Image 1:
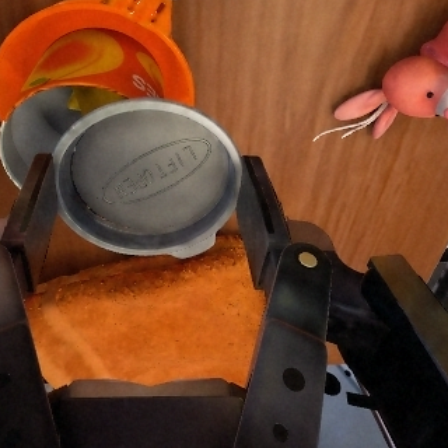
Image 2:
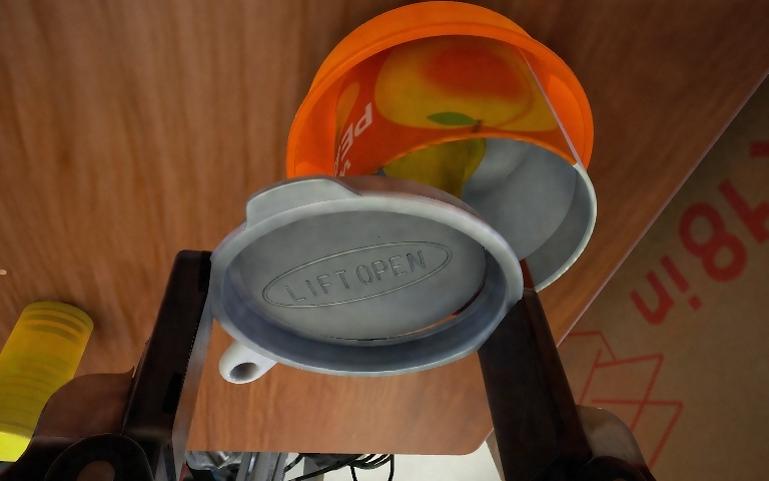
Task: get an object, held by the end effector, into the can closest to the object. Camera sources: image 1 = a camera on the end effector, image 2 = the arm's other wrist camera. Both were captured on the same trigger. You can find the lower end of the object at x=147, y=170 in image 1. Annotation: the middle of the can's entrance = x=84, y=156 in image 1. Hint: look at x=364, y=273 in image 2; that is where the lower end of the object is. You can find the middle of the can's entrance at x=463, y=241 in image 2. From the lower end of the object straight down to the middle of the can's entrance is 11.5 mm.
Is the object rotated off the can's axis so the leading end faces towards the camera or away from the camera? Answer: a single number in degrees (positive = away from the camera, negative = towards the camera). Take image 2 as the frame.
-3

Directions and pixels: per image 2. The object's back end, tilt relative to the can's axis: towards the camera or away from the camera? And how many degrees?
away, 3°

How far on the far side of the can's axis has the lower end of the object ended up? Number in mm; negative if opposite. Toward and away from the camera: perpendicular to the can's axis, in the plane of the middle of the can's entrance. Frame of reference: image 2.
-6.1

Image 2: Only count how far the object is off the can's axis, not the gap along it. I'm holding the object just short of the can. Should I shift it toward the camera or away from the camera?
I should shift it away from the camera.

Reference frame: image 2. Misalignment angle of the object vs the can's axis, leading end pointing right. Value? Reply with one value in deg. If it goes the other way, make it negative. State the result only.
1
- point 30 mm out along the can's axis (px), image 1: x=70, y=214
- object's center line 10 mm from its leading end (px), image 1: x=147, y=188
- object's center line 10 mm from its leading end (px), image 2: x=365, y=311
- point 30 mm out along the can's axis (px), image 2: x=486, y=346
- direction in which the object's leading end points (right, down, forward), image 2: [-0.04, -0.76, 0.65]
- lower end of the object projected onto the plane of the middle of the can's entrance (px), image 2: x=363, y=236
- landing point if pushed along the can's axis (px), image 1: x=148, y=151

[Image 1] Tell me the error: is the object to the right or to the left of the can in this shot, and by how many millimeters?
To the right, 23.9 millimeters
